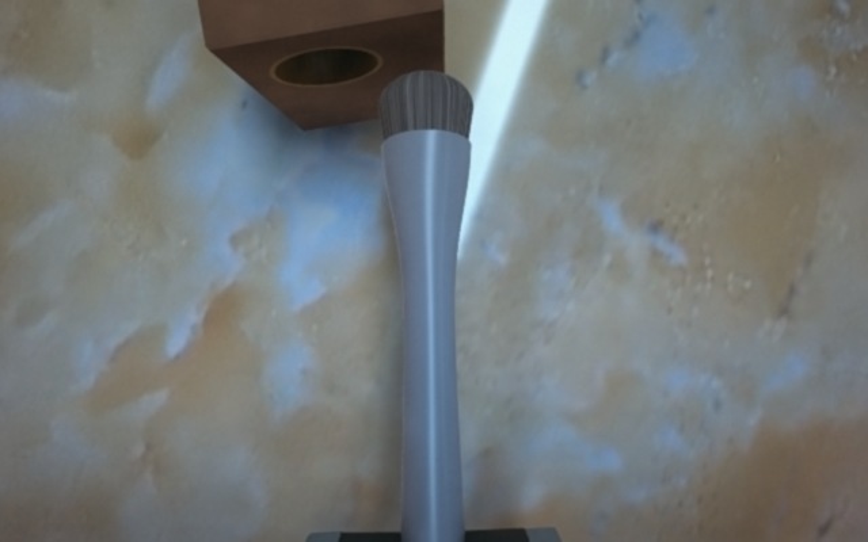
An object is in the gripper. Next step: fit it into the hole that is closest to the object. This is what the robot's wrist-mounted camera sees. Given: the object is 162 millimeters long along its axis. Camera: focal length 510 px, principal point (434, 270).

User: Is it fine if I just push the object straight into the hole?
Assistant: Not yet. Tilt the object's tail end 9° to the right and 11° further from the camera, pivoting on its leading end. Shift the object 17.4 mm to the left and 3.7 mm further from the camera. Then slide it straight in.
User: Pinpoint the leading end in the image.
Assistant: (425, 77)
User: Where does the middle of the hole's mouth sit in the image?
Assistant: (327, 68)
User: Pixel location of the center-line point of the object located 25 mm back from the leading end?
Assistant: (427, 212)
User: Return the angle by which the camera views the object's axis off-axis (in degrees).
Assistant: 60
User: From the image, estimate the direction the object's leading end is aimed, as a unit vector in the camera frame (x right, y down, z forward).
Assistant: [-0.02, -0.99, 0.16]
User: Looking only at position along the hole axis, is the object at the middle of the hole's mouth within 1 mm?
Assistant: No
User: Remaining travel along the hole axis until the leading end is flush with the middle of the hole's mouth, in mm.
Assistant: 5.5 mm
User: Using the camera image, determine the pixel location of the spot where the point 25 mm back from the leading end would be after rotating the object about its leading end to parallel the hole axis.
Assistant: (447, 215)
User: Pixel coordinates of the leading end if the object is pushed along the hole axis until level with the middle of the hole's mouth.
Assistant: (420, 46)
